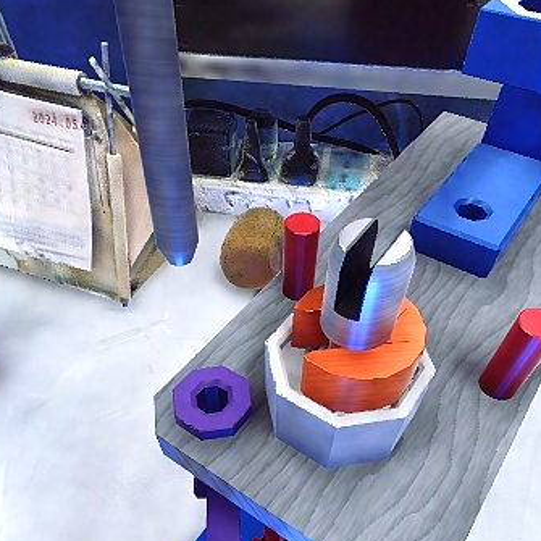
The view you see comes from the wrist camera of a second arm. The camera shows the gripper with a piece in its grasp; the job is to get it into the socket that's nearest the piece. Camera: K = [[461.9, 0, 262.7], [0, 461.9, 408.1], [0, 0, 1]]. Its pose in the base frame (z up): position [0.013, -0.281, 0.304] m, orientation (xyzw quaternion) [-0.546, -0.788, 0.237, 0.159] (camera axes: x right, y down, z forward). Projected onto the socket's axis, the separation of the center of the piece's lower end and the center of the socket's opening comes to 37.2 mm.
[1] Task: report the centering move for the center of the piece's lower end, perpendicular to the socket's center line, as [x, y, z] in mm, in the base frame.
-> [1.2, 2.1, 0.0]

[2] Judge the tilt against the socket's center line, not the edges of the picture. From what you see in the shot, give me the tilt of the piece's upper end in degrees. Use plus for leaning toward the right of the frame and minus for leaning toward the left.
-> 3°

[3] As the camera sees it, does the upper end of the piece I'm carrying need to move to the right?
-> No

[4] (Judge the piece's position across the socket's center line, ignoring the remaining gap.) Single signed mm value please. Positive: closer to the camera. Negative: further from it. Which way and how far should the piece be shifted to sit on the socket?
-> 2

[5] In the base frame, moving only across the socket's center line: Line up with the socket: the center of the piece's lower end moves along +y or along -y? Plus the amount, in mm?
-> +y, 2 mm

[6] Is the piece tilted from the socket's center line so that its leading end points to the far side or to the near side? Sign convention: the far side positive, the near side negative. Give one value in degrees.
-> -14

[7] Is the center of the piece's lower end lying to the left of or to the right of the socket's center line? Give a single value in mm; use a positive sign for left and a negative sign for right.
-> 1

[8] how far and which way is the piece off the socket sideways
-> 1 mm left

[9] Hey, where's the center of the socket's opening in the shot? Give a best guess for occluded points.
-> (211,396)

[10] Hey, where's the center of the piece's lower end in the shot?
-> (180,261)

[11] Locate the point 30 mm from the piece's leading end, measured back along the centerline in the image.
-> (147,32)

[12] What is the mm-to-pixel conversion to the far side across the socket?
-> 3.5

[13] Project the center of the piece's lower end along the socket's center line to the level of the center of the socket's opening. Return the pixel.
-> (205,390)

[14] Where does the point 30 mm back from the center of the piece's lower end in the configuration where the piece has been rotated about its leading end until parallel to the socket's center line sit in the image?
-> (138,48)
